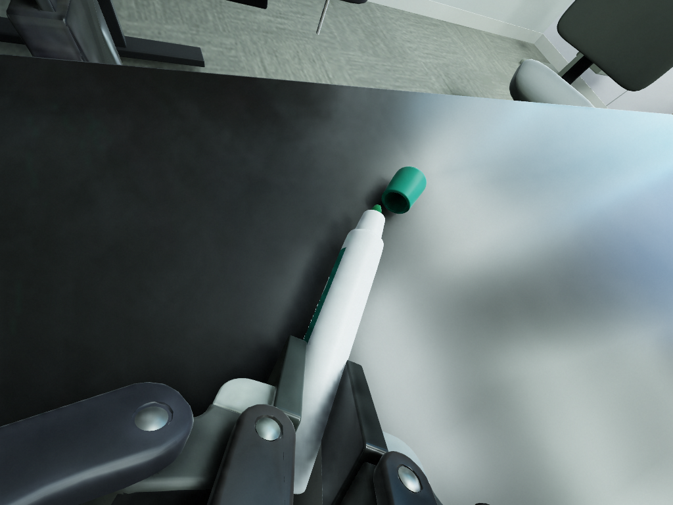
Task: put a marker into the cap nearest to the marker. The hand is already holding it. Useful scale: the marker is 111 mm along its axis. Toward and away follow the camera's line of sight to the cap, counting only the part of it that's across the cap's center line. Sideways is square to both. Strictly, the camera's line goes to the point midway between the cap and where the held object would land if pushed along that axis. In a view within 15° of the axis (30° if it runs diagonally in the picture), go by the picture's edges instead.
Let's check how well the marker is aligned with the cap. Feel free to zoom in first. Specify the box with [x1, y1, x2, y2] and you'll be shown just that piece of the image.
[280, 120, 440, 280]
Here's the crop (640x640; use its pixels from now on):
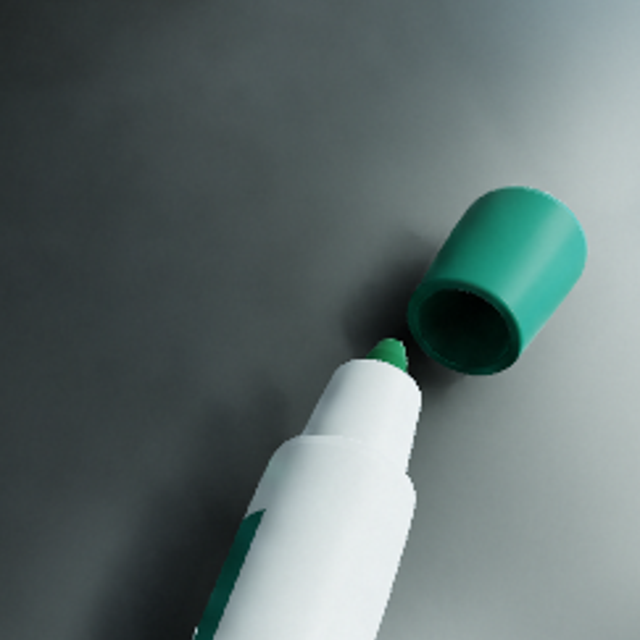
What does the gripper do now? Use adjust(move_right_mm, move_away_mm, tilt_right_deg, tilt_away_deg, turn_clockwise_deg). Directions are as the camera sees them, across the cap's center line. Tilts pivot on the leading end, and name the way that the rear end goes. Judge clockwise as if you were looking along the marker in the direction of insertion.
adjust(5.8, 5.7, -14, -3, 0)
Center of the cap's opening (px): (462, 330)
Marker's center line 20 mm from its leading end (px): (345, 473)
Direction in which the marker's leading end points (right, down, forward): [0.34, -0.82, 0.46]
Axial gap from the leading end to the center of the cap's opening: 16 mm
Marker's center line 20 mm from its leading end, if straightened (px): (311, 446)
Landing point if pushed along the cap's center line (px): (447, 278)
